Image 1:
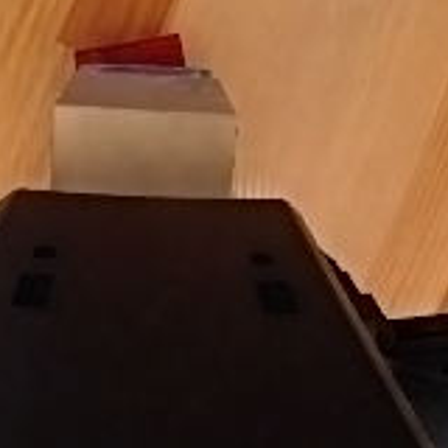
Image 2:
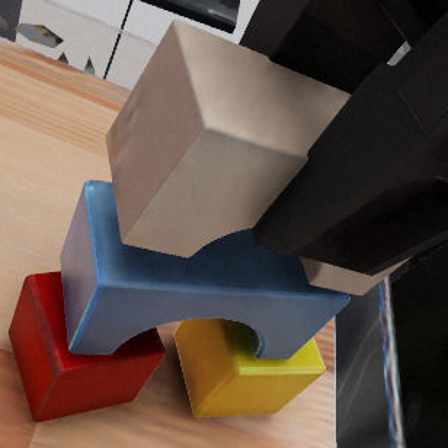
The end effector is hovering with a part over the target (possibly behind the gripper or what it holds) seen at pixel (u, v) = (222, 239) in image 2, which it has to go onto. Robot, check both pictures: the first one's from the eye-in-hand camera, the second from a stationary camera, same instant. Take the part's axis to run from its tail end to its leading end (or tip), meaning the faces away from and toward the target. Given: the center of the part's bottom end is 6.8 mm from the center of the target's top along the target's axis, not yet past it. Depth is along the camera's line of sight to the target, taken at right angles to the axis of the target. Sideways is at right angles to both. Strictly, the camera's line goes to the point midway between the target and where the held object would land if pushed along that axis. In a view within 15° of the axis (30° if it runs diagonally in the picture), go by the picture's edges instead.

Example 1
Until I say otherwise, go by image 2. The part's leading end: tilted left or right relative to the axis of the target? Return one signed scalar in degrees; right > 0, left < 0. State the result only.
-7
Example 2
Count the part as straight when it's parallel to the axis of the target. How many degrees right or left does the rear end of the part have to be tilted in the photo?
7° left.
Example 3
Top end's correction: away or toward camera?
toward
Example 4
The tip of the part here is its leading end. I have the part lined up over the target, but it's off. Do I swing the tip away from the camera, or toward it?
Away from the camera.
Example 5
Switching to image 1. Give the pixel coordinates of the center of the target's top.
[139, 205]
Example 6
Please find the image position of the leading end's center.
[138, 215]
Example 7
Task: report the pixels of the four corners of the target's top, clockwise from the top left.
[79, 64], [212, 70], [199, 332], [70, 327]
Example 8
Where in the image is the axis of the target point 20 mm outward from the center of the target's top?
[138, 228]
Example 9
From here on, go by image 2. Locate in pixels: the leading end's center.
[237, 220]
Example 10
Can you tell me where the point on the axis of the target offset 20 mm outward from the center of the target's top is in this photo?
[263, 176]
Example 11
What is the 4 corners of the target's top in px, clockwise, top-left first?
[86, 177], [316, 206], [354, 299], [100, 282]
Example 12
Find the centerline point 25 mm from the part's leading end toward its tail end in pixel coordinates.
[312, 136]
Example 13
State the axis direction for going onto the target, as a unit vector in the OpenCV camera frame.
[-0.30, 0.58, 0.76]
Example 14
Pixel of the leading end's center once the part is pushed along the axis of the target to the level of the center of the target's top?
[224, 239]
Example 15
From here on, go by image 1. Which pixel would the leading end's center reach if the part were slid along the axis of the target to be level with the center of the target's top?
[139, 207]
